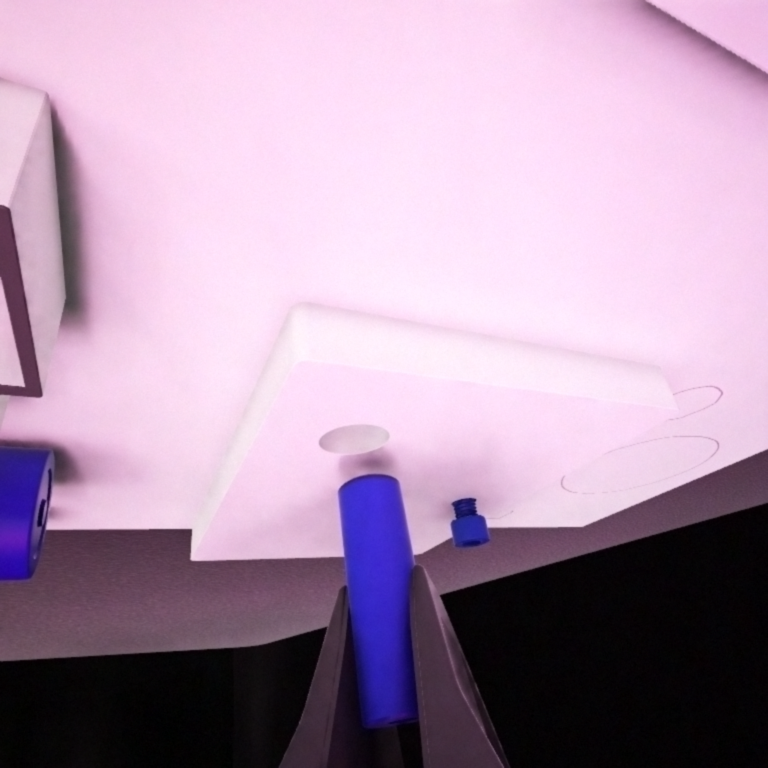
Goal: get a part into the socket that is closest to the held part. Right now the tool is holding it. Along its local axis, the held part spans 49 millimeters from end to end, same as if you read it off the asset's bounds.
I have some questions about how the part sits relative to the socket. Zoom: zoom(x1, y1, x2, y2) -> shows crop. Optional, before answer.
zoom(150, 368, 550, 768)
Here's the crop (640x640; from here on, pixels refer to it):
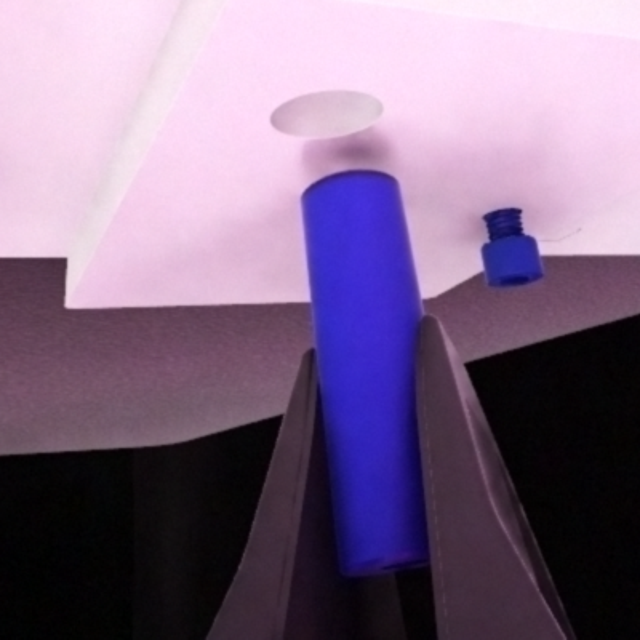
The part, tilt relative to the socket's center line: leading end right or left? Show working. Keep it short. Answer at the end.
Leading end at (350, 192)
30 mm back along its center line: (380, 396)
If it were straight, that would be at (374, 402)
The difference has a component of 6.2 px right
At about 7.44 px/mm, that's 6.2 / 7.44 = 0.8 mm
Its back end leans asin(0.8 / 30) = 2° that way, so its leading end points left
So: Left
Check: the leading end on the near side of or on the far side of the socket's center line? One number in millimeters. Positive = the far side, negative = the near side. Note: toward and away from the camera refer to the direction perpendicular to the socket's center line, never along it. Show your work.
Leading end at (350, 192), socket at (327, 116)
Gap along the axis ≈ 10.0 mm
Pushed straight in, it lands at (343, 132)
Its miss has a component of 17.7 px to the far side
Scale that way ≈ 2.56 px/mm
Offset = 17.7 / 2.56 = 6.9 mm
So: 6.9
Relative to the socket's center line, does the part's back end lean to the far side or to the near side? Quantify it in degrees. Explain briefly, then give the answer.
If it were straight, the part would be seen about 71° from end-on
It's seen about 64° from end-on
Its back end leans 71 - 64 = 7° to the near side, so its leading end points to the far side
So: Near side, 7 degrees
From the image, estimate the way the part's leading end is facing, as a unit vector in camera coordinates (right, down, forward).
[-0.15, -0.78, 0.61]
